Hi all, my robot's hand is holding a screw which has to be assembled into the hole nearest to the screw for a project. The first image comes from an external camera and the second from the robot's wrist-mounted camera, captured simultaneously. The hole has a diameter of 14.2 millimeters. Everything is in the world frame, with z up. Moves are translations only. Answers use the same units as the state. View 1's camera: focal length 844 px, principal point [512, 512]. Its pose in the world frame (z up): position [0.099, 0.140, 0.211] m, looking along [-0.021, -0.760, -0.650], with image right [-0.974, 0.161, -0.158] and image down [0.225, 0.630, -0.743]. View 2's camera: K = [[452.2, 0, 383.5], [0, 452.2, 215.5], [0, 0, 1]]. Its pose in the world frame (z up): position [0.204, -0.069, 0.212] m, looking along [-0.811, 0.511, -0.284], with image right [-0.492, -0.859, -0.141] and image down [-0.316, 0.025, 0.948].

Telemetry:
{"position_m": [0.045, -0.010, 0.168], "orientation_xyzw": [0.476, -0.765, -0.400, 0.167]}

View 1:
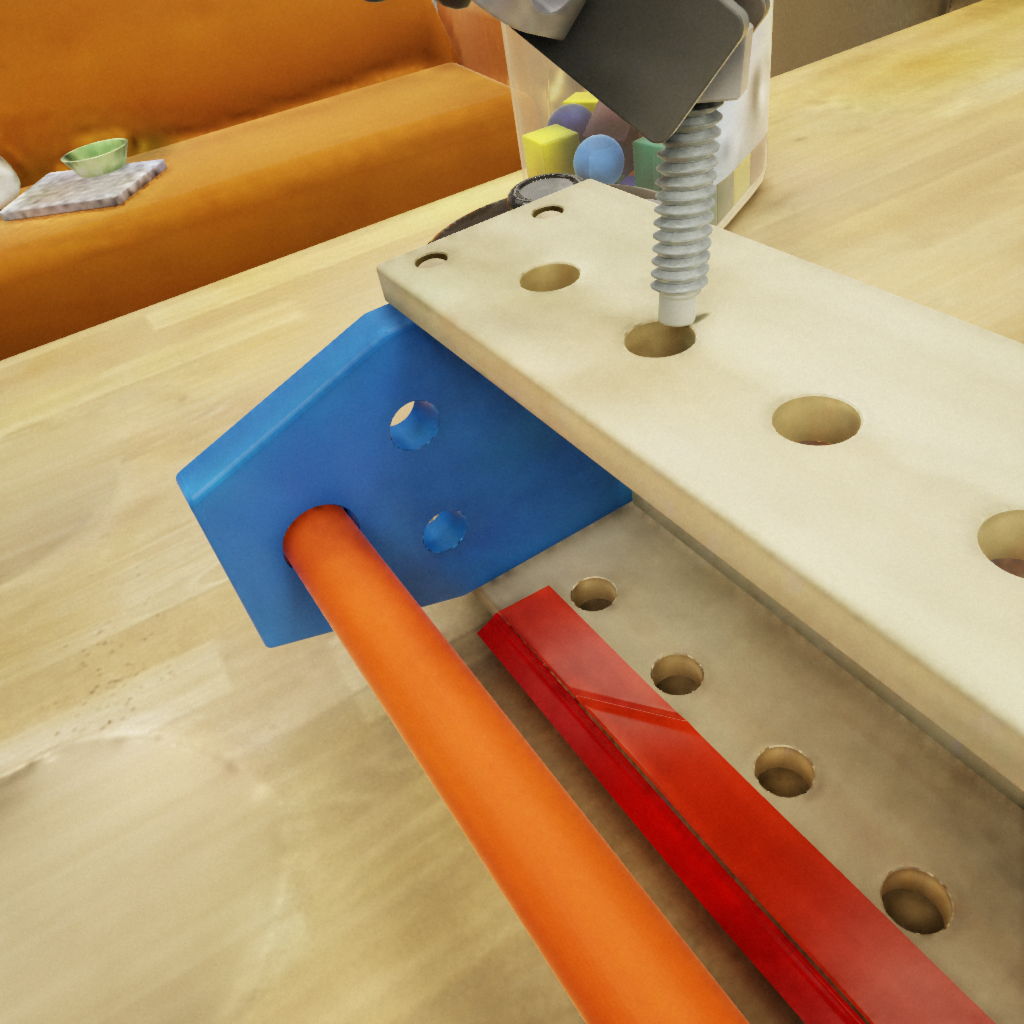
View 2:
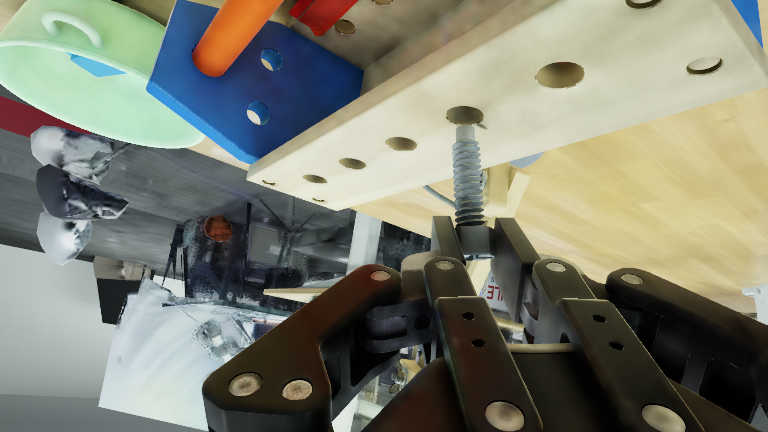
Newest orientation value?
[0.476, -0.765, -0.400, 0.167]
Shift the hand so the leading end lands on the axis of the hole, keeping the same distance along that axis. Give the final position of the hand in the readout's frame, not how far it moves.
[0.048, -0.011, 0.168]
